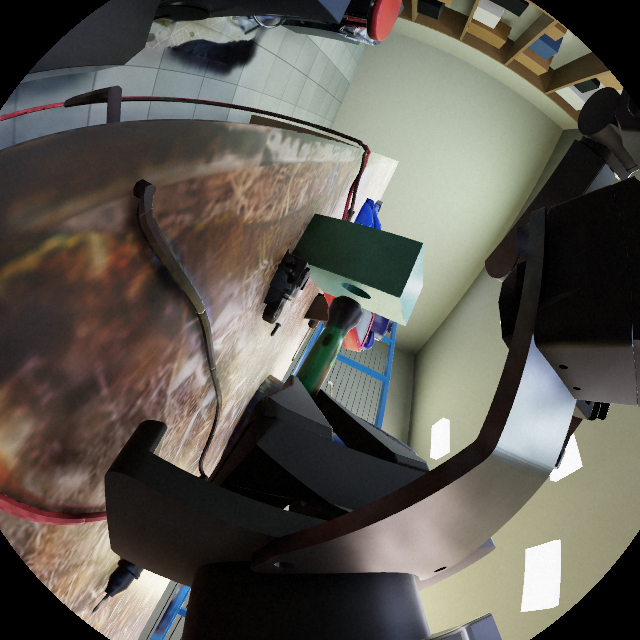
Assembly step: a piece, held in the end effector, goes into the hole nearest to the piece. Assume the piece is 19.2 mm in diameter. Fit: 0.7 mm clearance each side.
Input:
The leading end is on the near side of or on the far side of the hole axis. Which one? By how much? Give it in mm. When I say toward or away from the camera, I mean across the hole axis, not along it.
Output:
Can't tell exactly from this view: probably between 17 mm to the near side and 6 mm to the near side. A closer look or another angle would help.
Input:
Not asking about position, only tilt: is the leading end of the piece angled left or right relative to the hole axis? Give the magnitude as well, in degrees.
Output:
right, 1.3°
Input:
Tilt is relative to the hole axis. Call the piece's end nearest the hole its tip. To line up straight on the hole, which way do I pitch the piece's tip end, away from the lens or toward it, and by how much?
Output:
Toward the lens, 5.7°
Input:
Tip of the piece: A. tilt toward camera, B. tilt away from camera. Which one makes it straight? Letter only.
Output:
A
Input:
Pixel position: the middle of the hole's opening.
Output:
[355, 290]
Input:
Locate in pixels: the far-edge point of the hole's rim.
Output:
[354, 294]
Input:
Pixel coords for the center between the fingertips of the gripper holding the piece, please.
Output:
[301, 391]
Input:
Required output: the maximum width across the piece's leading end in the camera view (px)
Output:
28 px
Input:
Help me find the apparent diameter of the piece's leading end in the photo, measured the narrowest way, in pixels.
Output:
8 px
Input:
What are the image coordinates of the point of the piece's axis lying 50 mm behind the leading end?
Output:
[308, 380]
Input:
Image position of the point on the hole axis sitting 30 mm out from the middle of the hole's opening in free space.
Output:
[334, 334]
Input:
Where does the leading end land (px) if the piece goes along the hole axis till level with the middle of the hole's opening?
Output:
[358, 286]
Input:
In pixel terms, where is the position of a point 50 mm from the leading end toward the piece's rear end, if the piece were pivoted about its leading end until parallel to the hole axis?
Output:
[310, 380]
